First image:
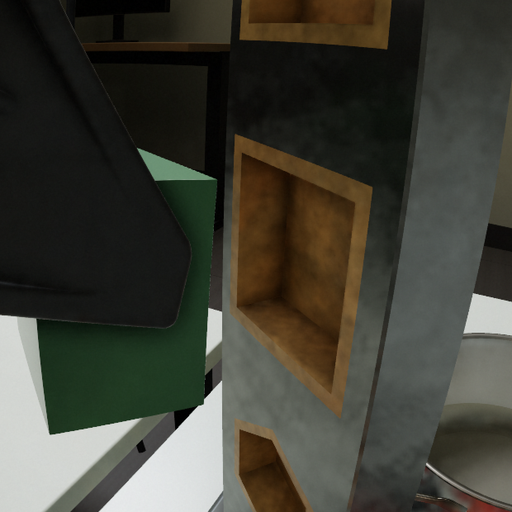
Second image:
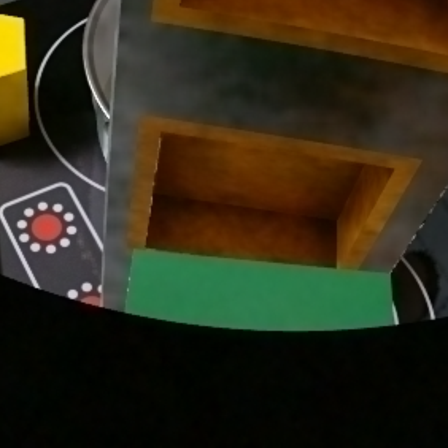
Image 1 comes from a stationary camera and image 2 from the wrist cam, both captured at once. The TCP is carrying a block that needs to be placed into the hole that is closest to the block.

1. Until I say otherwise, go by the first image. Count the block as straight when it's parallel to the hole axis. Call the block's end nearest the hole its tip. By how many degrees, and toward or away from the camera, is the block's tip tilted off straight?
3 degrees, away from the camera.
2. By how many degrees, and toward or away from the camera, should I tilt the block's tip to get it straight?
3 degrees, toward the camera.
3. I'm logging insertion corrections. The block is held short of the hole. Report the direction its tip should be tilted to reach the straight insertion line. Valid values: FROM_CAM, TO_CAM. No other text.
TO_CAM
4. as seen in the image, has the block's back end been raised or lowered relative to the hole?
it's been raised.
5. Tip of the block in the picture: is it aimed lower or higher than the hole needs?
lower
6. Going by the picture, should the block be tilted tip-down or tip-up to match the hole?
tip-up
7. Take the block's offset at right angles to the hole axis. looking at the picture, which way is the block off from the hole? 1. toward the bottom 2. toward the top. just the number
2
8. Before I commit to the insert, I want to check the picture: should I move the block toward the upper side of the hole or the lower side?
Move it toward the lower side in the picture.
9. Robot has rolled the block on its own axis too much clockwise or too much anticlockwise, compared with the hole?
anticlockwise
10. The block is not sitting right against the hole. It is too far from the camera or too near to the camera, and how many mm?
Too near to the camera, by 1.3 mm.
